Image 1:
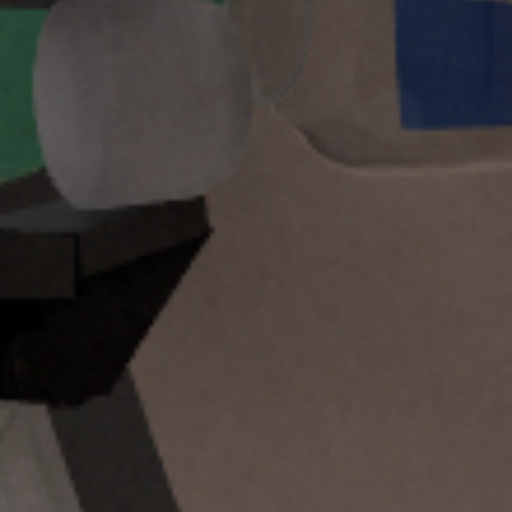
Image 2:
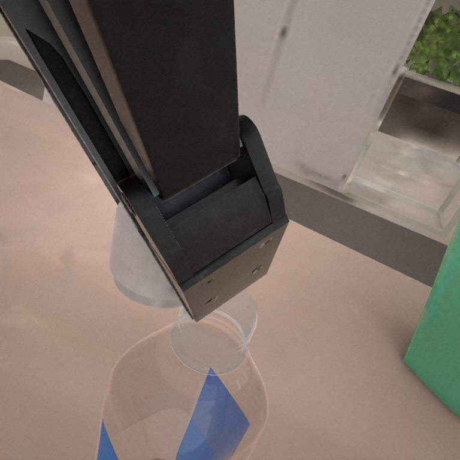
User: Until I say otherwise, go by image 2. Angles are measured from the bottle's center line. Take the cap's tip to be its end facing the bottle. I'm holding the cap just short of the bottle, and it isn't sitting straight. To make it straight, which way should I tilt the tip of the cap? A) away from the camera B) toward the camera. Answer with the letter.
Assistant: A

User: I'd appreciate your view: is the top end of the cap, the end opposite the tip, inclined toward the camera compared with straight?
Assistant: No

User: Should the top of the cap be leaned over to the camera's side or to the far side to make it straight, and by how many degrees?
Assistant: To the camera's side, 5 degrees.

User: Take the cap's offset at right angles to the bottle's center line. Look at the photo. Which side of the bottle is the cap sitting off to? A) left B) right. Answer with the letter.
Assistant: A
